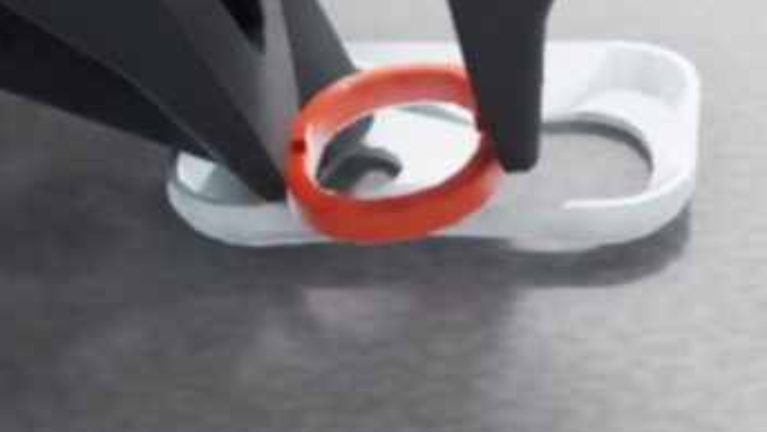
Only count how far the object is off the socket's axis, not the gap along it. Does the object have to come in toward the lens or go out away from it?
out

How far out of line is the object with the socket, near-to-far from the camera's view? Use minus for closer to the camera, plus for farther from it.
-14.3 mm

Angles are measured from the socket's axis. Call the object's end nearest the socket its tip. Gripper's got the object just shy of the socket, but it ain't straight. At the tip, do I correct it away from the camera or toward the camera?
Toward

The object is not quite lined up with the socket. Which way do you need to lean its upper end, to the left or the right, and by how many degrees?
To the right, 7°

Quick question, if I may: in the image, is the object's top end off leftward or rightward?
It is off 7° leftward.

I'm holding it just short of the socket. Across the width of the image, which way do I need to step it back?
To the right.
